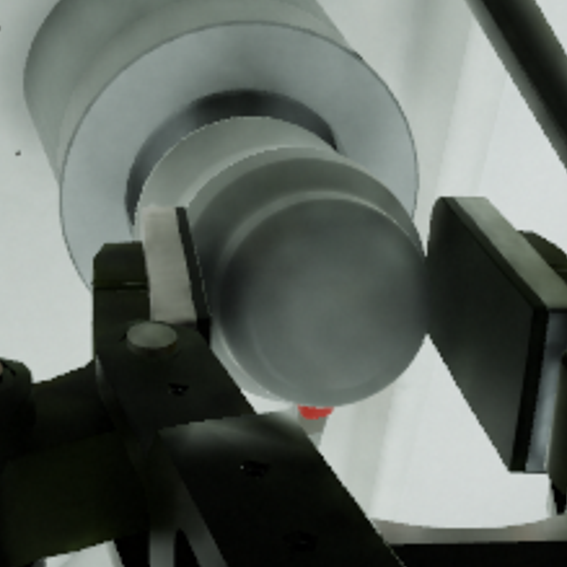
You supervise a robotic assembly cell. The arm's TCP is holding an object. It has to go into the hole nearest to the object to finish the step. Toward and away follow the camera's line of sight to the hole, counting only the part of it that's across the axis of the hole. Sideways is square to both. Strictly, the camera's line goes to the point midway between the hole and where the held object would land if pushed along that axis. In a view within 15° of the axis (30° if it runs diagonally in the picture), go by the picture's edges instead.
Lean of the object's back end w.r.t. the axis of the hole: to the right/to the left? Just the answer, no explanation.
right
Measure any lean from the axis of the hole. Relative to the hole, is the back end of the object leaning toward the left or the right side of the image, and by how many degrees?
Toward the right side, 5 degrees
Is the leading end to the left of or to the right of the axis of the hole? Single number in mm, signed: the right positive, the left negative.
-1
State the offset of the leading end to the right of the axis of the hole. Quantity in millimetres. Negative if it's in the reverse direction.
-1
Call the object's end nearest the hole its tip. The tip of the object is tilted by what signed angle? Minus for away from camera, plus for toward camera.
-14°
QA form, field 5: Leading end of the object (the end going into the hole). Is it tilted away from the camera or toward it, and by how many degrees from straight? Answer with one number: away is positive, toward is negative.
14°
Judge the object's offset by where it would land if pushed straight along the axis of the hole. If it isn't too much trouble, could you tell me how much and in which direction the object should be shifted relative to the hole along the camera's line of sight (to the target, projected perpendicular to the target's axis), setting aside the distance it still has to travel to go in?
4 mm away from the camera
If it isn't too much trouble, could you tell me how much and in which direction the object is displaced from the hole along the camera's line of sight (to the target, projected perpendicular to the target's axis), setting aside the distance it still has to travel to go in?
4 mm toward the camera
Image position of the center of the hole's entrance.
(239, 199)
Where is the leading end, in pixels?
(248, 231)
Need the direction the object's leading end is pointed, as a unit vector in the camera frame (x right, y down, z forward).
[-0.02, -0.14, 0.99]
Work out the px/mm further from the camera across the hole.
4.3
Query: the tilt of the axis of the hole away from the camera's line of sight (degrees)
23
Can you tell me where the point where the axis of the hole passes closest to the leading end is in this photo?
(258, 247)
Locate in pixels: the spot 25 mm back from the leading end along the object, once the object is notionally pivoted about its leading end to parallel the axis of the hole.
(271, 288)
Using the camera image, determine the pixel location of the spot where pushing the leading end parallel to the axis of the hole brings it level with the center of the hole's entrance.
(229, 185)
